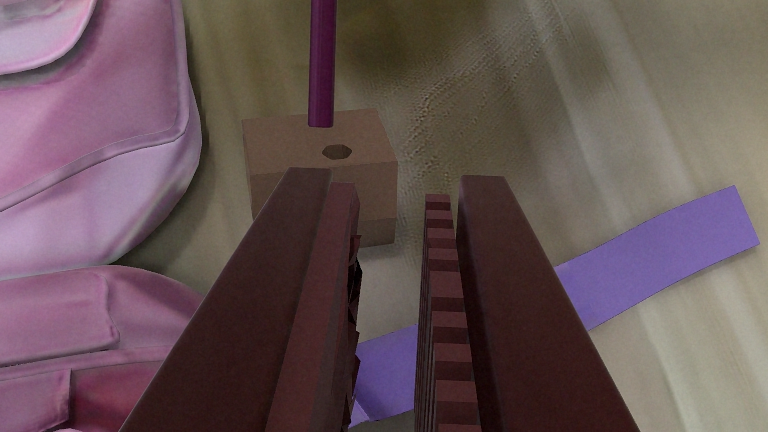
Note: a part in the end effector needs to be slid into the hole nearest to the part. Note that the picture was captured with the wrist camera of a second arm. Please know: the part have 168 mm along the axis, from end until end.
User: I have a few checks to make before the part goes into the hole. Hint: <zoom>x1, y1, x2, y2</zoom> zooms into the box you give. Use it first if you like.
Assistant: <zoom>240, 80, 420, 260</zoom>
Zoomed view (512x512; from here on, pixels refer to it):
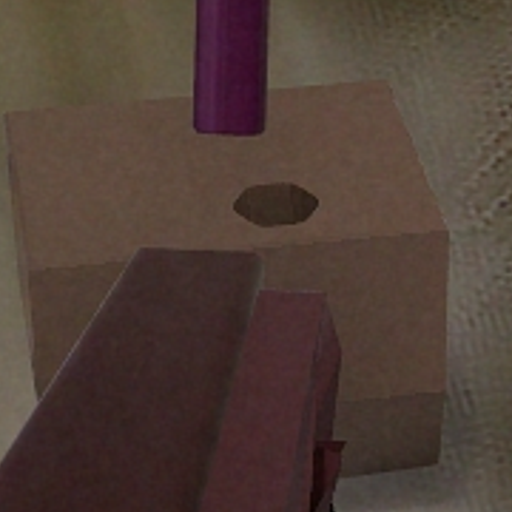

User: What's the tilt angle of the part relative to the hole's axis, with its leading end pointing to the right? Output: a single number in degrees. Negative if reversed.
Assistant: -3

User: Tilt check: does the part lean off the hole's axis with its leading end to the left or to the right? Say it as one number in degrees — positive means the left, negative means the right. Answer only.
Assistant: 3

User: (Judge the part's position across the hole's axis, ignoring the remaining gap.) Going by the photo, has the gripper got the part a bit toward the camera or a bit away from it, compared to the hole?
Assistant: A bit toward the camera, 7.1 mm.

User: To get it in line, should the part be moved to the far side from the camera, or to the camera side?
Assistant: To the far side from the camera, 7.1 mm.

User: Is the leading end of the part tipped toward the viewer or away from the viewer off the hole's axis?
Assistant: toward

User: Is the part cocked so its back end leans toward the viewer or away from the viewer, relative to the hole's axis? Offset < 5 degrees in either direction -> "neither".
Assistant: away

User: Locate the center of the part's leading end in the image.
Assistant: [229, 133]

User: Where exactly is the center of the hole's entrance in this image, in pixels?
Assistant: [275, 204]

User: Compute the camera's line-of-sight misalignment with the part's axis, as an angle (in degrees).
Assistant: 86 degrees

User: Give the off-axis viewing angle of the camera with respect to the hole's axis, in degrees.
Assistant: 59 degrees

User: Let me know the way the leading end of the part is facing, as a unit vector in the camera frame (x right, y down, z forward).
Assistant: [-0.04, 0.99, 0.16]

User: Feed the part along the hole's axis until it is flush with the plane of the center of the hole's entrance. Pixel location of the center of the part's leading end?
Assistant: [232, 237]
